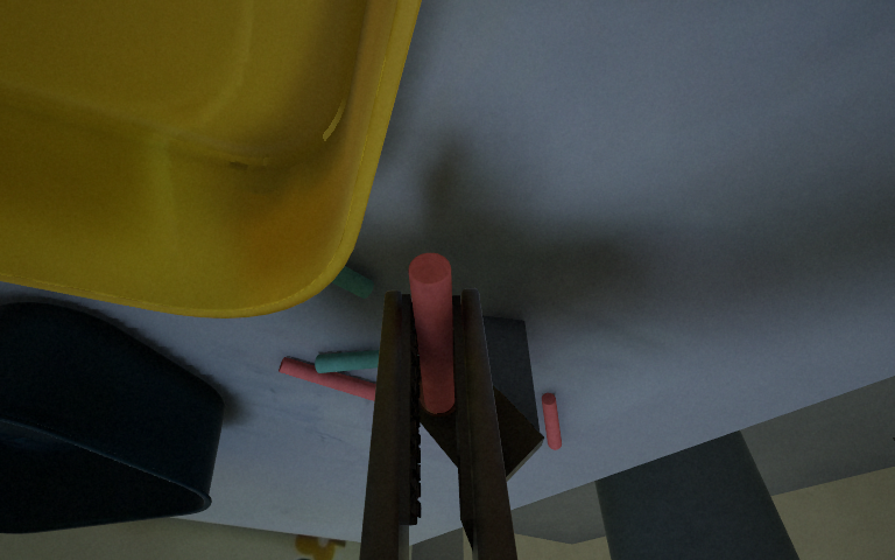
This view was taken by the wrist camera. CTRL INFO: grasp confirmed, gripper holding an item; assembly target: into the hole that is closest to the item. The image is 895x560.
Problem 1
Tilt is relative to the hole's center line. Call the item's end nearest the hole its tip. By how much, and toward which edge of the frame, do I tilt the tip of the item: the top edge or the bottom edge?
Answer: 13° toward the top edge

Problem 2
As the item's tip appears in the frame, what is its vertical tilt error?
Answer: Tip tilted down

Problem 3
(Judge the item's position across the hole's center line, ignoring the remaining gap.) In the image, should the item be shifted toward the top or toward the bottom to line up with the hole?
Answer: Toward the top

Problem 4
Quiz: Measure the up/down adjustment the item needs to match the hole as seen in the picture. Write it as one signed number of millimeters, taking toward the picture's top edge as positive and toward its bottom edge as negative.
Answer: +3 mm

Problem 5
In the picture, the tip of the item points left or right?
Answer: left

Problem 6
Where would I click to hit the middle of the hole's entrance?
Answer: [439, 392]

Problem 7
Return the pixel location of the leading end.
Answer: [439, 398]

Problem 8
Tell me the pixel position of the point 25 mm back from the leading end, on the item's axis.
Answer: [437, 366]

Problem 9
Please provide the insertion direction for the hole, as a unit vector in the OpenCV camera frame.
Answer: [0.18, 0.41, 0.90]

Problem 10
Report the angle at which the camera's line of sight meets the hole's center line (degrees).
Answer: 15

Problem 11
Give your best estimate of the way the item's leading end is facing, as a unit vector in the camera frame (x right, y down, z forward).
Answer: [0.01, 0.60, 0.80]

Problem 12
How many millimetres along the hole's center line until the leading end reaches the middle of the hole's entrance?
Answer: Hard to tell when looking along the axis: roughly 0 to 16 mm. A look from the side would help.

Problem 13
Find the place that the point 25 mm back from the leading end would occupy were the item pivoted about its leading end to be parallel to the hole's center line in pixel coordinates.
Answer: [423, 384]

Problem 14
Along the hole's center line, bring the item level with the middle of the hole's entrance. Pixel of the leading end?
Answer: [441, 399]
